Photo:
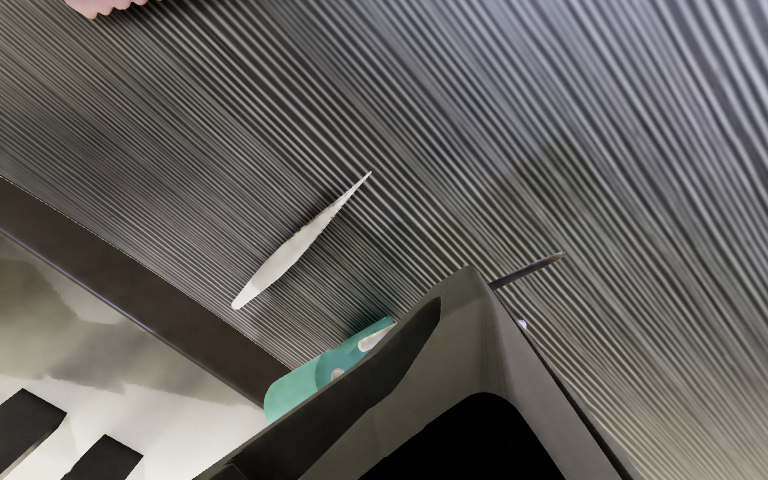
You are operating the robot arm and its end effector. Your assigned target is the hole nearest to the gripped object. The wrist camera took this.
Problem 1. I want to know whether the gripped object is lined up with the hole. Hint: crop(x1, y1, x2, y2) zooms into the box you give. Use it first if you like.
crop(310, 310, 410, 410)
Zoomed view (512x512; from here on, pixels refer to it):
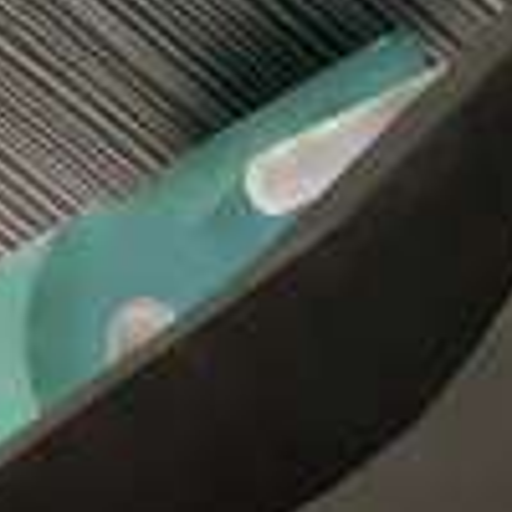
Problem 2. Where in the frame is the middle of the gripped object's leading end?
(267, 183)
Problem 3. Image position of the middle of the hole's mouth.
(148, 347)
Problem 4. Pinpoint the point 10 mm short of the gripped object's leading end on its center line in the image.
(349, 145)
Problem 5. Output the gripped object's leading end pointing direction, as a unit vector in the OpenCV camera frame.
[-0.58, 0.48, 0.65]
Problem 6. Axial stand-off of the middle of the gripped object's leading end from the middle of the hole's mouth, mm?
10.2 mm
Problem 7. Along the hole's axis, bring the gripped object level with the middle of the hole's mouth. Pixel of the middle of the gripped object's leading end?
(177, 232)
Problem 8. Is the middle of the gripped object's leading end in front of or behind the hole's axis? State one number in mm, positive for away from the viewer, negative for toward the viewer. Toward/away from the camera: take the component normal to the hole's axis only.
6.3
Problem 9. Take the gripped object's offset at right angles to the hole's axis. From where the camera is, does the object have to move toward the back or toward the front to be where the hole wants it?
front
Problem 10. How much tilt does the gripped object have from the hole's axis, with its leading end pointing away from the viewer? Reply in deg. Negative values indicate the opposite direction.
11
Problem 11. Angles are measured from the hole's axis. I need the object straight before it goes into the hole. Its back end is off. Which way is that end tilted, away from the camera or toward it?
Toward the camera.
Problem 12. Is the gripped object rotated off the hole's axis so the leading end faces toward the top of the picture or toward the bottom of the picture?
up
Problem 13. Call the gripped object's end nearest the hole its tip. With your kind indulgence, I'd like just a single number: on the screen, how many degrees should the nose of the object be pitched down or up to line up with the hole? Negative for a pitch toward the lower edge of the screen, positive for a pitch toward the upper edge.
-3°
